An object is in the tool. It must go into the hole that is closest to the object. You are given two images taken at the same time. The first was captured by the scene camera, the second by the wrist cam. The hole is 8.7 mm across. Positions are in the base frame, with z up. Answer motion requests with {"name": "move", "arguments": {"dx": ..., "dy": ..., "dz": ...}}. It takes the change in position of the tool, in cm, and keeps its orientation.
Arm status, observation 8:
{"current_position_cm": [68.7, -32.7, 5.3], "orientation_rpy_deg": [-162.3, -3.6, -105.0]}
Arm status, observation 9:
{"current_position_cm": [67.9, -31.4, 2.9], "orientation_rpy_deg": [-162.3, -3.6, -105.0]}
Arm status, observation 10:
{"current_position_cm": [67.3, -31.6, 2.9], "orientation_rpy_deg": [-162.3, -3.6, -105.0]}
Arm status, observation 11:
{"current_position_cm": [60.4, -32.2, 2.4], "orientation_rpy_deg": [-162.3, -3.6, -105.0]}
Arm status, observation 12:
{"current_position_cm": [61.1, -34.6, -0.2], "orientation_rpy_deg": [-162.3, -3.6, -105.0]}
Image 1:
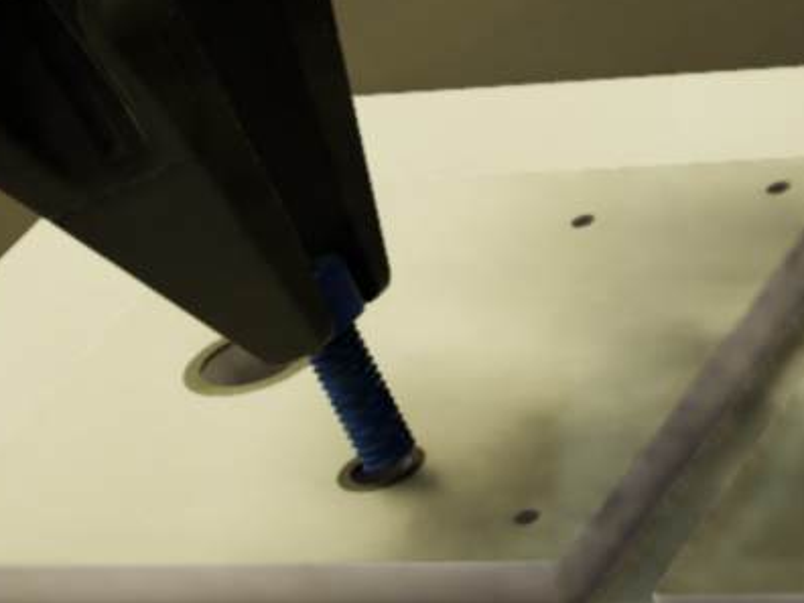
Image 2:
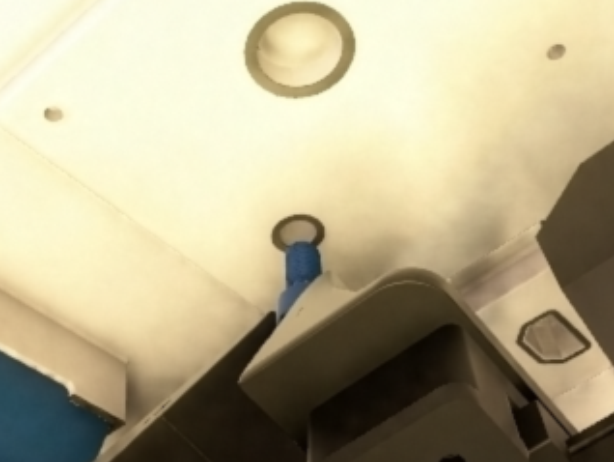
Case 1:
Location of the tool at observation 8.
[68.7, -32.7, 5.3]
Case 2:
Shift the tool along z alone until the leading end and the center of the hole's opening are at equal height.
{"name": "move", "arguments": {"dx": 0.0, "dy": 0.0, "dz": -0.3}}
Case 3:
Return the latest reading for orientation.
[-162.3, -3.6, -105.0]
